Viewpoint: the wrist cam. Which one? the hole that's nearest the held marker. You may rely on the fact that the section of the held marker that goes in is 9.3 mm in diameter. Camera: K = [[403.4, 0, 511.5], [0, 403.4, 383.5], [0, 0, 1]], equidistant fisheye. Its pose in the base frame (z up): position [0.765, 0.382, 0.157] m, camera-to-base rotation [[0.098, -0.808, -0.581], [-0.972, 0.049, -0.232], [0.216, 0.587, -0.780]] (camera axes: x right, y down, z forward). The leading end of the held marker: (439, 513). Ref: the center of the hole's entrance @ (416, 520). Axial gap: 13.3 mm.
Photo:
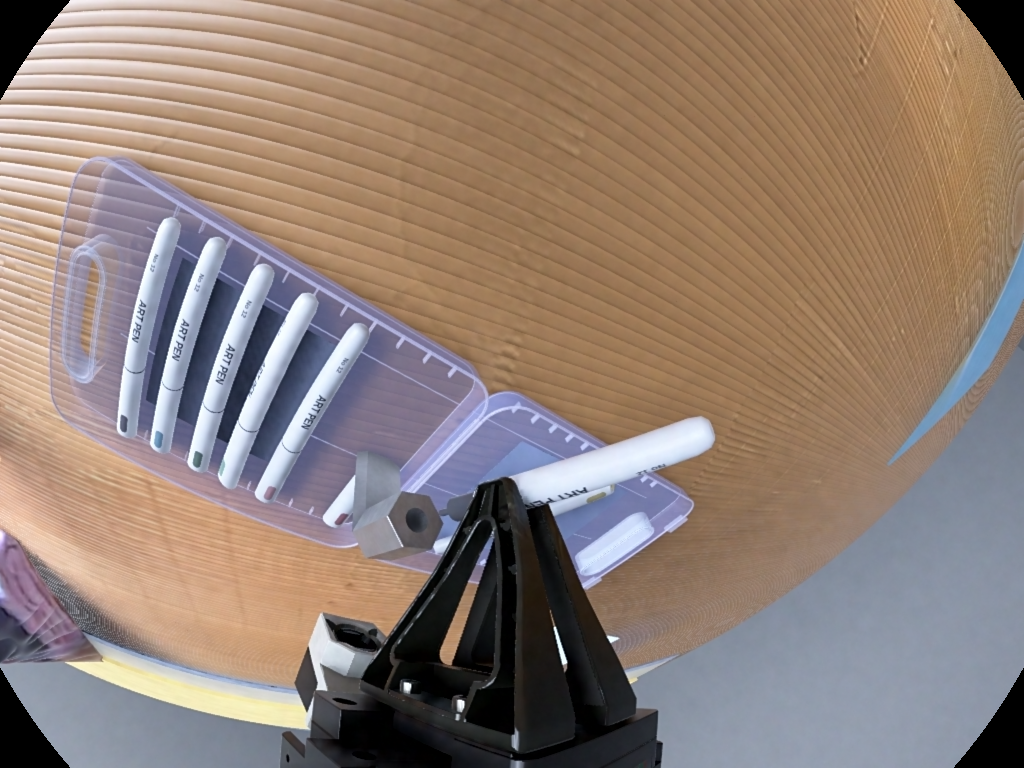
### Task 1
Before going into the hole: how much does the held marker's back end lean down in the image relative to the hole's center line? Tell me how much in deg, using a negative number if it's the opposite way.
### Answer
6
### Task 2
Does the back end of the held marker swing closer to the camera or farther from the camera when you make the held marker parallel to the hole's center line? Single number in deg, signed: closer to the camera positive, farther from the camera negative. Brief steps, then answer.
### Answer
If it were straight, the held marker would be seen about 37° from end-on
It's seen about 41° from end-on
Its back end leans 41 - 37 = 4° farther from the camera, so its leading end points closer to the camera
Final answer: 4
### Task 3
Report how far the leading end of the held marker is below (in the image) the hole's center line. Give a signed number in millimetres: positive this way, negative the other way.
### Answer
0.9
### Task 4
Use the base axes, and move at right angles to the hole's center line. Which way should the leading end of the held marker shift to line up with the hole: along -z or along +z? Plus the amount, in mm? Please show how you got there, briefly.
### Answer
Move down in the image ≈ -0.9 mm, along [-0.55, -0.30, 0.78]
Move farther from the camera ≈ -2.0 mm, along [-0.33, -0.77, -0.54]
z: -0.9 × 0.78 + -2.0 × -0.54 = 0.4 mm
Final answer: +z, 0.4 mm
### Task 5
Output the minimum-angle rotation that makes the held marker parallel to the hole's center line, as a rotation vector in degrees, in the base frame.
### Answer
[0, 4, 6]
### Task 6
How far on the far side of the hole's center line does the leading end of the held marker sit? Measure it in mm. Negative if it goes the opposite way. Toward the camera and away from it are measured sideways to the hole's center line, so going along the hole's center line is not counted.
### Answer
2.0
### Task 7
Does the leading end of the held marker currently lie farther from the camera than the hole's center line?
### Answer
Yes
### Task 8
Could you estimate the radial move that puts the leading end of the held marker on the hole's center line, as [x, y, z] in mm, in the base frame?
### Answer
[1.1, 1.8, 0.4]
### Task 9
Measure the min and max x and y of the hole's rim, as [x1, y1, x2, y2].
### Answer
[405, 507, 427, 532]
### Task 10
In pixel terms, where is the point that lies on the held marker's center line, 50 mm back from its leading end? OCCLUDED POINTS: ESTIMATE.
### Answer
(546, 486)
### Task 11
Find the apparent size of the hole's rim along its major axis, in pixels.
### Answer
26 px
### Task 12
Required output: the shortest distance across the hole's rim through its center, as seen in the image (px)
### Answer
21 px
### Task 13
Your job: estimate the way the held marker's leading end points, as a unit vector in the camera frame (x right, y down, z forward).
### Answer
[-0.76, 0.36, 0.55]
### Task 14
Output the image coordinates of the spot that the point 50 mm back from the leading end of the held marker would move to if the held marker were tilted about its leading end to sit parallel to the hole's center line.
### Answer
(534, 472)
